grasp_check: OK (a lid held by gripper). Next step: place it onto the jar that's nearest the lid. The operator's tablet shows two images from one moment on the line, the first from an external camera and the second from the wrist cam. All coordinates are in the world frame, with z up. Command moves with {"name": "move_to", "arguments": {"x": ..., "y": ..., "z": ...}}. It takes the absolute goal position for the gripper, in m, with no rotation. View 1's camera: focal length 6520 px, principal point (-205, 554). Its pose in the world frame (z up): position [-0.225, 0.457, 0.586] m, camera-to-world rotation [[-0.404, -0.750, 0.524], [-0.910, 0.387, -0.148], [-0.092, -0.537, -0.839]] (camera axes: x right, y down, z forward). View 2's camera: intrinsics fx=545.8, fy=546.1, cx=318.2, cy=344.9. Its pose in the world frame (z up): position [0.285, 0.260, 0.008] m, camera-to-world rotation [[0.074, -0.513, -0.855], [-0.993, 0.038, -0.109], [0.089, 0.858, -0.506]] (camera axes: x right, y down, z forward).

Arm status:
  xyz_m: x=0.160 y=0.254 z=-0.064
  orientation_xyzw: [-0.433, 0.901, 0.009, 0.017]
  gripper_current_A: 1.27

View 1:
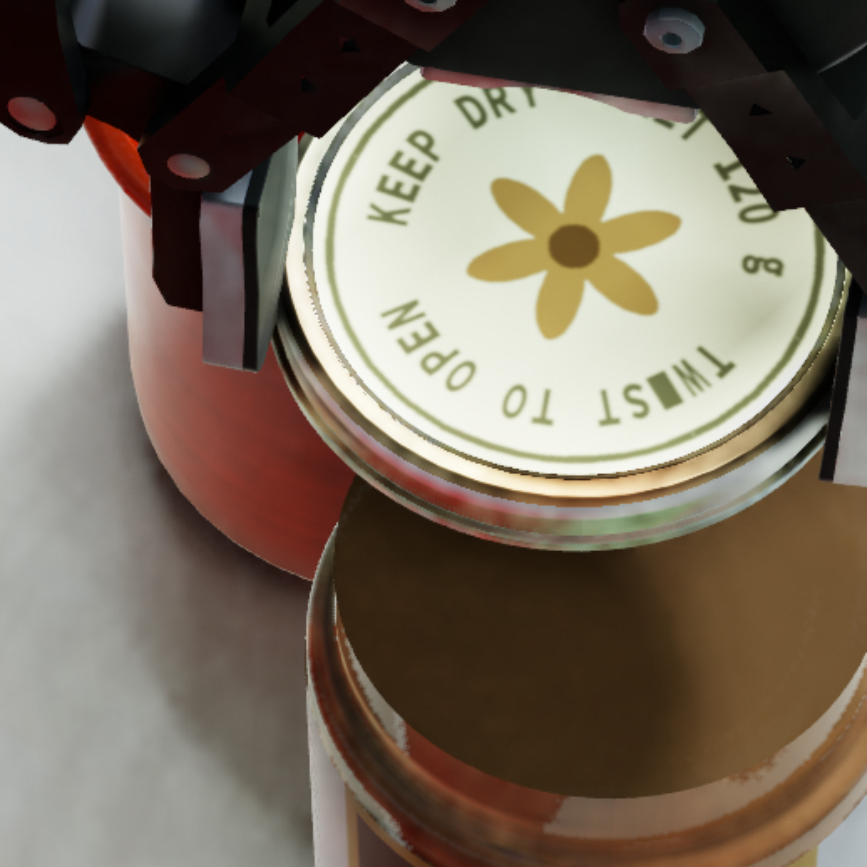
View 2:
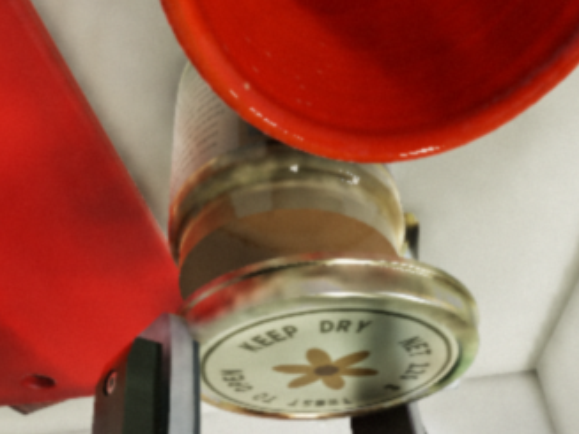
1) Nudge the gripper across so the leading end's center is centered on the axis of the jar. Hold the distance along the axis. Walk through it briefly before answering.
Now at x=0.160 y=0.254 z=-0.064
Move by x=-0.020 y=0.005 z=0.000
x: 0.160 - 0.020 = 0.140
y: 0.254 + 0.005 = 0.259
z: -0.064 + 0.000 = -0.064
Answer: {"name": "move_to", "arguments": {"x": 0.140, "y": 0.259, "z": -0.064}}
